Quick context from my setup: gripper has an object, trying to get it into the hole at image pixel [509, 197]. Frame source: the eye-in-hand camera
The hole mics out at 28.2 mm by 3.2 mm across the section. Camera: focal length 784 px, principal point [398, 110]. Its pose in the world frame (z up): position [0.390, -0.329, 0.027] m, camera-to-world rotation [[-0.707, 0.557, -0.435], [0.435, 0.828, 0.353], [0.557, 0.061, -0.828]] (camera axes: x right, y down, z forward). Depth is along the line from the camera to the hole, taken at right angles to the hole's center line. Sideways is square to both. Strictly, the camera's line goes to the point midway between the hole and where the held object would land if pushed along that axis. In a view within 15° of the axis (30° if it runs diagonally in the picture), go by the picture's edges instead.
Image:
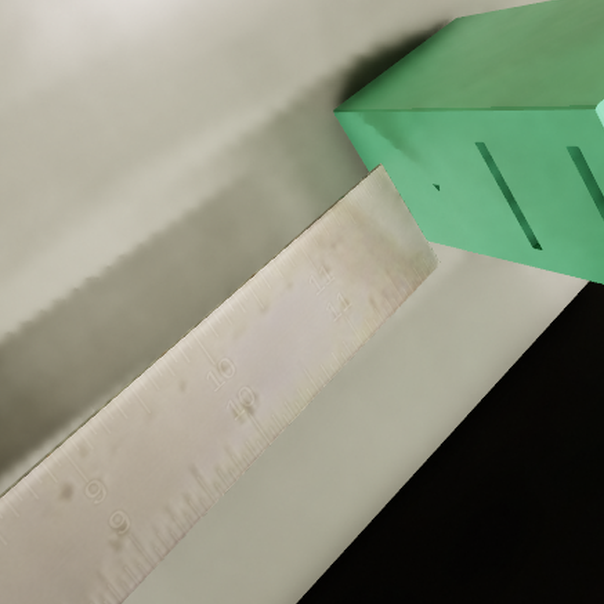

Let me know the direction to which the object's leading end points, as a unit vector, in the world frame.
[-0.99, 0.05, -0.17]
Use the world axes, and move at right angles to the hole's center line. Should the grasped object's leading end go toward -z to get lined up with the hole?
no
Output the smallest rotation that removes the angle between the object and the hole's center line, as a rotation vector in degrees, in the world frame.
[0, 10, 3]
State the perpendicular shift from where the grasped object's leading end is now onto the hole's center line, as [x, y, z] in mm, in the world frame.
[0.0, 5.0, 13.0]
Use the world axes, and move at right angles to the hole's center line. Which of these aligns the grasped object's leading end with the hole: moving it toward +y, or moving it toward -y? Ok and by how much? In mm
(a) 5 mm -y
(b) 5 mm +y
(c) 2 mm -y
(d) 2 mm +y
b
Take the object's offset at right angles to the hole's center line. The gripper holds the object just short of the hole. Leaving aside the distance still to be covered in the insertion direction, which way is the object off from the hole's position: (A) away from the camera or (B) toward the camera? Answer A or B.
A
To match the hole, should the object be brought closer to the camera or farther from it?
Closer
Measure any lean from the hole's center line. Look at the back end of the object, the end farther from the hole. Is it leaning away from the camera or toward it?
Toward it
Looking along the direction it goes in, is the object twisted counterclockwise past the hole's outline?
Yes.
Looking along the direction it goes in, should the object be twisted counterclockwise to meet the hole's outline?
No.
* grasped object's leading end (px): [410, 214]
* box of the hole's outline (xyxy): [474, 141, 543, 250]
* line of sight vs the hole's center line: 62 degrees
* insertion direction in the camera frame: [0.71, -0.56, 0.43]
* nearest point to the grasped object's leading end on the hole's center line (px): [458, 244]
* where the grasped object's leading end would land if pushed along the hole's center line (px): [460, 170]
